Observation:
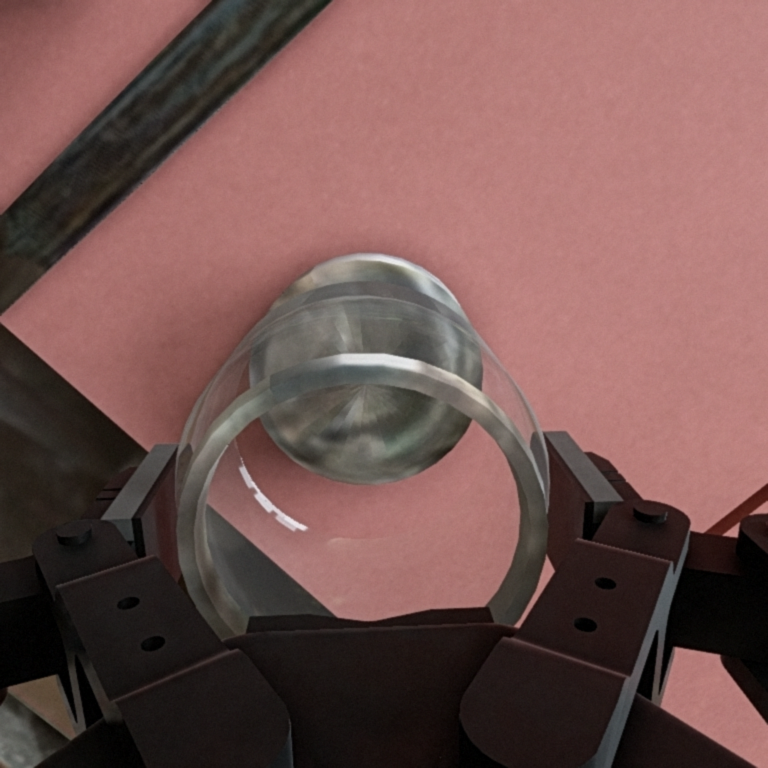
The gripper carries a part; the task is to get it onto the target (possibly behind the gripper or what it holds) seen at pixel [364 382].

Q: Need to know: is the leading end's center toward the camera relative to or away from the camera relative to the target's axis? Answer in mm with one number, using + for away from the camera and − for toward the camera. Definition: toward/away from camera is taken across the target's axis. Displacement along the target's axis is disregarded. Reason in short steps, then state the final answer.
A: Leading end at [363, 423], target at [364, 382]
Gap along the axis ≈ 21.0 mm
Pushed straight on, it lands at [365, 399]
Its miss has a component of 16.2 px away from the camera
Scale that way ≈ 3.27 px/mm
Offset = 16.2 / 3.27 = 5.0 mm
Final answer: 5.0
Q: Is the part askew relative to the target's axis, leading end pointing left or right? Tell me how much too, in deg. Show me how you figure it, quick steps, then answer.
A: Leading end at [363, 423]
50 mm back along its center line: [363, 510]
If it were straight, that would be at [356, 512]
The difference has a component of 6.6 px right
At about 5.17 px/mm, that's 6.6 / 5.17 = 1.3 mm
Its tail end leans asin(1.3 / 50) = 1° that way, so its leading end points left
Final answer: Left, 1 degree
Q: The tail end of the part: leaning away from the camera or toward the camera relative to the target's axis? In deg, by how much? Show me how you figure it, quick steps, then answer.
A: If it were straight, the part would be seen about 20° from end-on
It's seen about 20° from end-on
Its tail end leans 20 - 20 = 0°
Final answer: 0 degrees
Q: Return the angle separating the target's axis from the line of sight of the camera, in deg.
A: 17 degrees
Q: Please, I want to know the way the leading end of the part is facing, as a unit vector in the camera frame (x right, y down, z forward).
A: [-0.03, -0.28, 0.96]
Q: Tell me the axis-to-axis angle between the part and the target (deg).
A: 2 degrees
